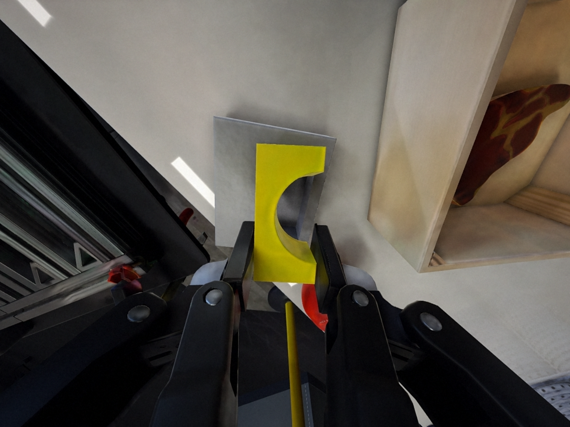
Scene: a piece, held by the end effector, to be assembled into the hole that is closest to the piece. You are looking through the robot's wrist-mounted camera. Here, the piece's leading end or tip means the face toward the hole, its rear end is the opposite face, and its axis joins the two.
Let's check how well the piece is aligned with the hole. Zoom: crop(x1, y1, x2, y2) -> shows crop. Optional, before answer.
crop(190, 140, 370, 320)
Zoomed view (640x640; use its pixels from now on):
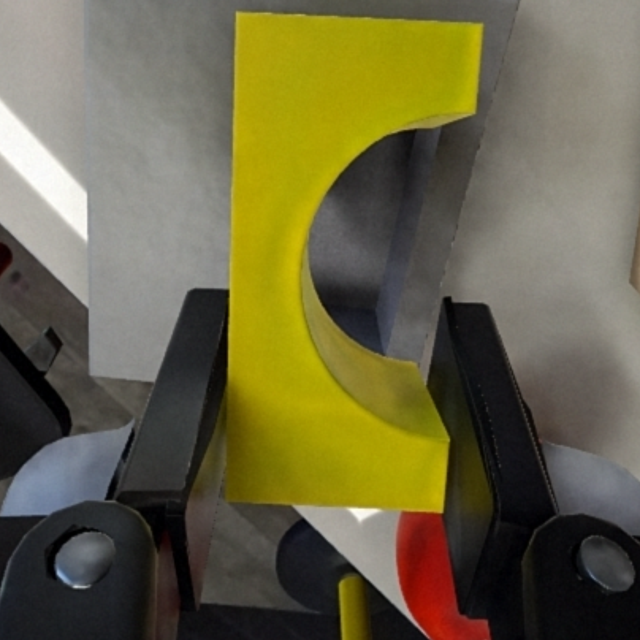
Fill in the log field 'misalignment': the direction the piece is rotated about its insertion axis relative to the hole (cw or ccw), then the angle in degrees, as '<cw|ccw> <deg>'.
ccw 6
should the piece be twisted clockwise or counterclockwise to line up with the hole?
clockwise
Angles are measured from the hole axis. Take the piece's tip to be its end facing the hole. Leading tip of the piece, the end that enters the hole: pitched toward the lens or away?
Away
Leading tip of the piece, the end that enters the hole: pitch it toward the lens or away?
Toward the lens
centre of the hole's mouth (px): (340, 217)
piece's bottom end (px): (341, 244)
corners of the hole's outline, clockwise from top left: (282, 33), (457, 62), (385, 359), (245, 344)
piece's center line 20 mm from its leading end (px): (343, 262)
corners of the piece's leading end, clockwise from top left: (264, 57), (436, 66), (411, 414), (253, 407)
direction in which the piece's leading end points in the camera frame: [-0.01, -0.16, 0.99]
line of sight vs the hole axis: 24 degrees
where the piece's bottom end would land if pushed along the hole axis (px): (338, 218)
